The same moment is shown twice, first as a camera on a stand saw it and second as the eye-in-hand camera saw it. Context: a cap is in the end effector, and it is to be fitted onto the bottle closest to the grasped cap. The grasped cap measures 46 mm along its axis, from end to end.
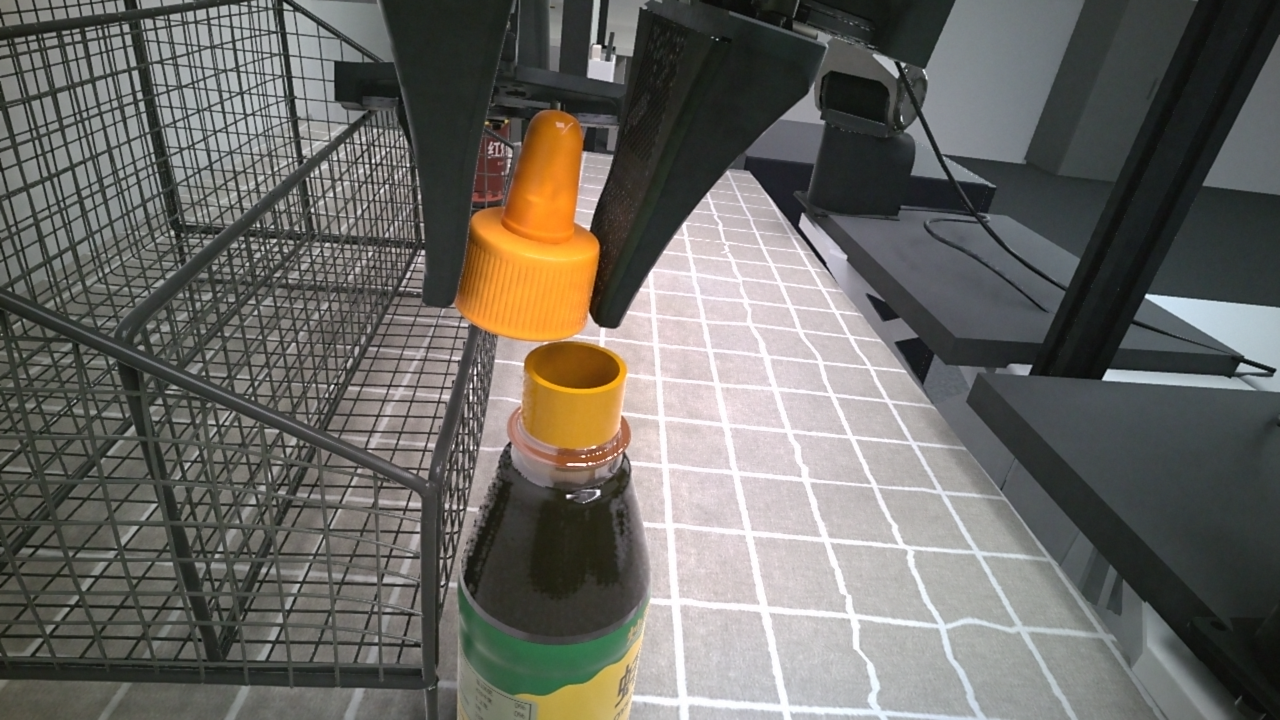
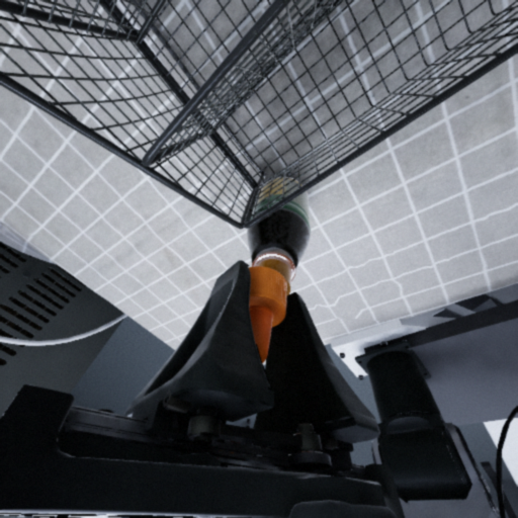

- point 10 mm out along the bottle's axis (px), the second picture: (269, 299)
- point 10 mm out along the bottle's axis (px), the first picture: (579, 329)
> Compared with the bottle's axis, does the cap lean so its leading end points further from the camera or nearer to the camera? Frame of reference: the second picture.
nearer
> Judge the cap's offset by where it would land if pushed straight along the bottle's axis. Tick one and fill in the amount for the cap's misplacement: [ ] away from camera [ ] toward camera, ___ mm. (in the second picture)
Toward camera, 12.5 mm
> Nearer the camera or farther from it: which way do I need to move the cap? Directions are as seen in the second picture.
Farther from it.
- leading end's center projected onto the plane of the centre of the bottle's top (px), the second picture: (262, 272)
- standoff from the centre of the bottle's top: 12.5 mm
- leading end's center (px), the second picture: (259, 285)
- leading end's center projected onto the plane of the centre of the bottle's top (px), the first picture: (518, 354)
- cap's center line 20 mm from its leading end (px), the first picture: (536, 229)
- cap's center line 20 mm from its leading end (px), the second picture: (257, 314)
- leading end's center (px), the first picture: (521, 308)
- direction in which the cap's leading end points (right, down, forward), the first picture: [-0.25, 0.84, 0.48]
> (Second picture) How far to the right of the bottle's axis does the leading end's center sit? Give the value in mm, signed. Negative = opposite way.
-7.2
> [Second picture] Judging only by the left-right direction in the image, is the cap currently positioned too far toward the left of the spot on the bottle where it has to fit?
Yes
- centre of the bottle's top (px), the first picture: (575, 365)
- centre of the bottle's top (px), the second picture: (271, 288)
